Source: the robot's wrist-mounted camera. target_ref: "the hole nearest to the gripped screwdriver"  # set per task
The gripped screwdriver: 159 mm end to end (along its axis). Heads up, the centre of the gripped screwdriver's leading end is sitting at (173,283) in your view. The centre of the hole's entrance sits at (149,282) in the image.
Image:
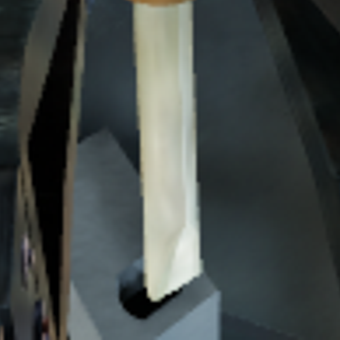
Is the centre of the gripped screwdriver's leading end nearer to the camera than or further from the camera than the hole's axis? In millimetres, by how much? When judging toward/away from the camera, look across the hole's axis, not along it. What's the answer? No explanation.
nearer, 4.2 mm
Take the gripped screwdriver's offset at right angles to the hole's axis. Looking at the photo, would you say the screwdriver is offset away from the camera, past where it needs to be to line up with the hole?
No
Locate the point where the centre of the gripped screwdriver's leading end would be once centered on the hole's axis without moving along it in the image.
(148,262)
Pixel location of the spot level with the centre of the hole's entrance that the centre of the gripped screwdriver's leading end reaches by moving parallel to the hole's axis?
(174,303)
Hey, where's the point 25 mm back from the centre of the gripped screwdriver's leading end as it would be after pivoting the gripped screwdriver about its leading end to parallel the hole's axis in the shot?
(171,213)
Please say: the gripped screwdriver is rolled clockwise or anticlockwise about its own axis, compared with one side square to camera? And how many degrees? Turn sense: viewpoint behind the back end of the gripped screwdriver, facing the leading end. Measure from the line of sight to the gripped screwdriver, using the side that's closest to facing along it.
anticlockwise, 32.6 degrees
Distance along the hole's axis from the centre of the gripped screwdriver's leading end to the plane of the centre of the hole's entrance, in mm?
7.9 mm
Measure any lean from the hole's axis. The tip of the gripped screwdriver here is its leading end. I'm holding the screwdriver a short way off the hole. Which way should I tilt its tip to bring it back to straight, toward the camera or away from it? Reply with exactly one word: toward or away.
away
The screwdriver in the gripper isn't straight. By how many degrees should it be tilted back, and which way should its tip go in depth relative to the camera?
11.4°, tip away from the camera
